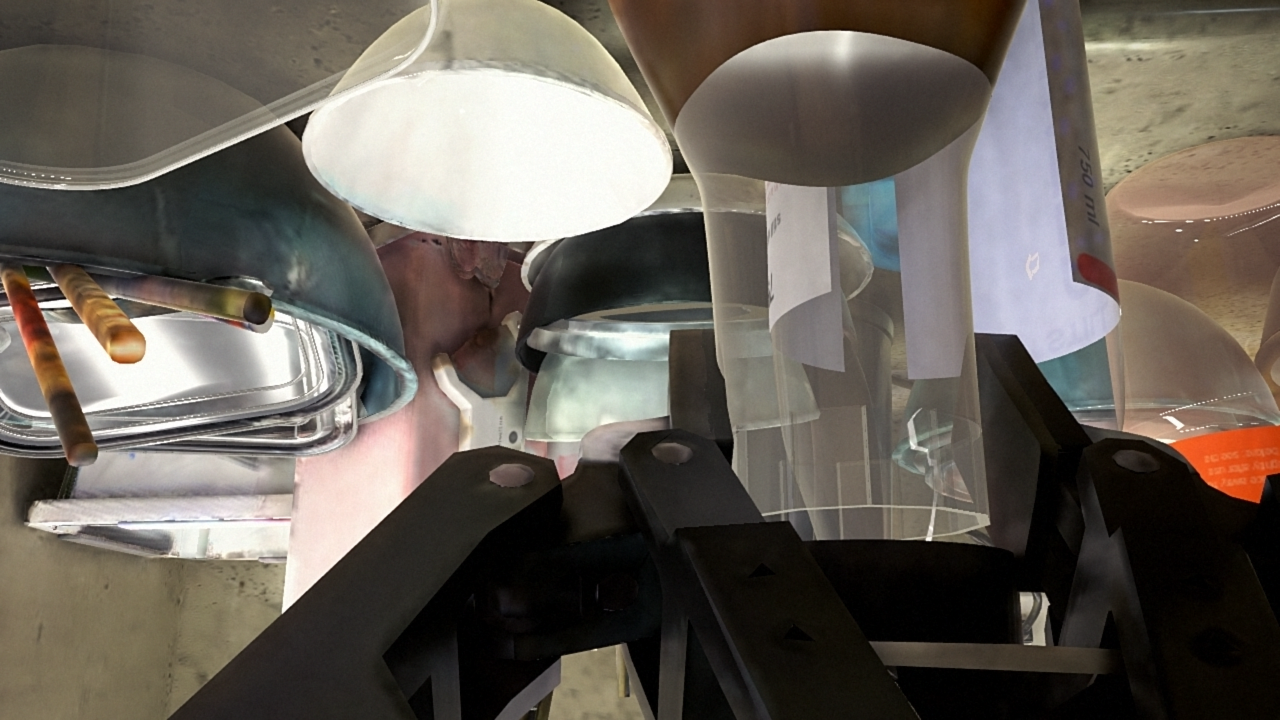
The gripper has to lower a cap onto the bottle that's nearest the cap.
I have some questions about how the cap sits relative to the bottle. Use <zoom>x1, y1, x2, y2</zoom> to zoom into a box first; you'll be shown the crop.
<zoom>650, 250, 1120, 720</zoom>
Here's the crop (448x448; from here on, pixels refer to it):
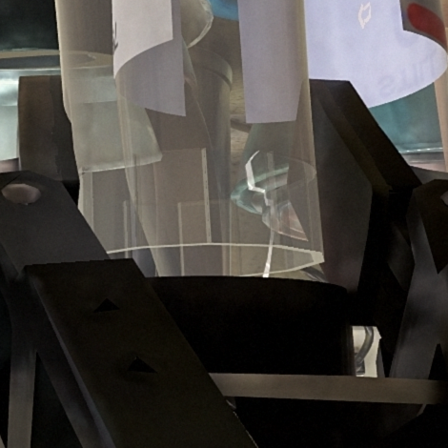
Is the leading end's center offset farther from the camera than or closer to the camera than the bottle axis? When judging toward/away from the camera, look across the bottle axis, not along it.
farther
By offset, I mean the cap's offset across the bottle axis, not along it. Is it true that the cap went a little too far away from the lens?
Yes
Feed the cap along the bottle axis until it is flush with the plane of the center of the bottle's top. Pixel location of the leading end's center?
(197, 267)
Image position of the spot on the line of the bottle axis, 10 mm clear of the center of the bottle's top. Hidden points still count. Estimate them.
(198, 336)
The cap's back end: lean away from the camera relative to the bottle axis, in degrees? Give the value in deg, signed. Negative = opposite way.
1
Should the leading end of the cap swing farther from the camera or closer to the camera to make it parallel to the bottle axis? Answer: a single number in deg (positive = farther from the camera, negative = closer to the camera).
1
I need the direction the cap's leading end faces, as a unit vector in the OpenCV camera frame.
[0.02, -0.96, 0.27]
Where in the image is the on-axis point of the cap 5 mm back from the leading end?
(200, 328)
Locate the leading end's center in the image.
(199, 292)
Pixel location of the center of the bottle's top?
(194, 263)
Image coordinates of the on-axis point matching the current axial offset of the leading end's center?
(195, 288)
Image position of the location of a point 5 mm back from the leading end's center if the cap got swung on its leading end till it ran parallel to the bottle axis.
(201, 328)
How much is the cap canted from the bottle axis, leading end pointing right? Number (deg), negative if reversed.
1
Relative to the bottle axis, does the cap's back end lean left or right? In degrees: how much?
1° left
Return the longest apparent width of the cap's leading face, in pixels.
290
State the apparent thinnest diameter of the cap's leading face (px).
30
